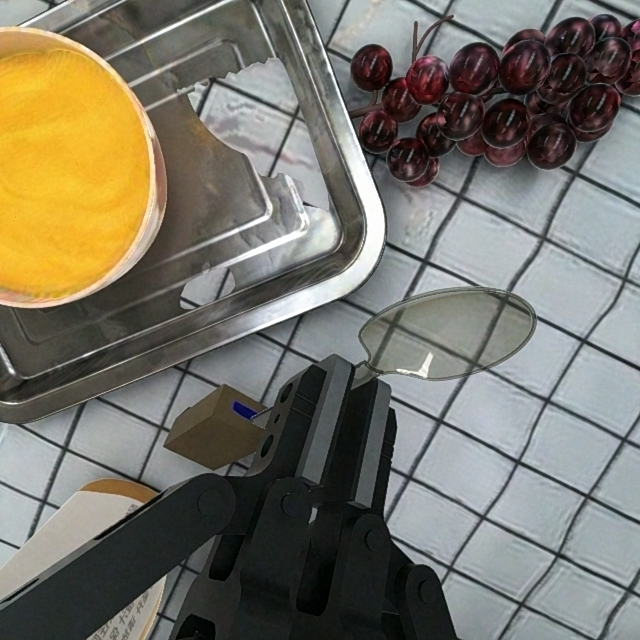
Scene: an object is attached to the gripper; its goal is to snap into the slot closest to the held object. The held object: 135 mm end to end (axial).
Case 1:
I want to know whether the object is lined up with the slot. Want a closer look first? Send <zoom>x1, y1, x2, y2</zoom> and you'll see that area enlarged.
<zoom>200, 370, 300, 470</zoom>
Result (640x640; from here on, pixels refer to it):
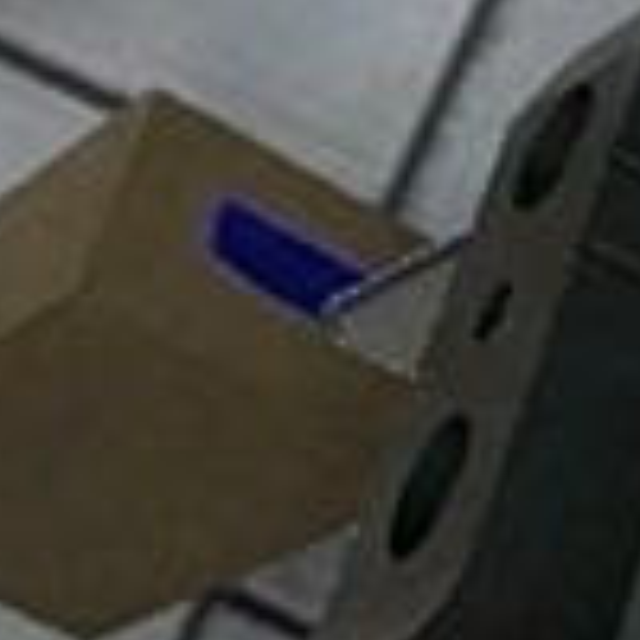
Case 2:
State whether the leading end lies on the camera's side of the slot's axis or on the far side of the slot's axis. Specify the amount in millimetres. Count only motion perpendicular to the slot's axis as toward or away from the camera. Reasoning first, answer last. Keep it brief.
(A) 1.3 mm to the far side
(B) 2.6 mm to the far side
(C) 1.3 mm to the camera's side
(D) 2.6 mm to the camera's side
Leading end at [370, 353], slot at [296, 272]
Gap along the axis ≈ 7.3 mm
Pushed straight in, it lands at [316, 381]
Its miss has a component of 31.8 px towards the camera
Scale that way ≈ 12.4 px/mm
Offset = 31.8 / 12.4 = 2.6 mm
Answer: D
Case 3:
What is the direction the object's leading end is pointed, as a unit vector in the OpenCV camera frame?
[-0.49, 0.38, 0.78]
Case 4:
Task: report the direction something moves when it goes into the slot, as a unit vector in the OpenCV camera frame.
[-0.60, 0.43, 0.68]
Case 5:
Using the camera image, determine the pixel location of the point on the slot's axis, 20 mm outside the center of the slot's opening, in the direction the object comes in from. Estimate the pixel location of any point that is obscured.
[444, 186]
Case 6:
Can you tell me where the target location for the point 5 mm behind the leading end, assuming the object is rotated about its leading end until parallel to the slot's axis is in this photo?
[408, 333]
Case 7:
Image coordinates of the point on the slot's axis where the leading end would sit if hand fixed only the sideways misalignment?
[348, 242]
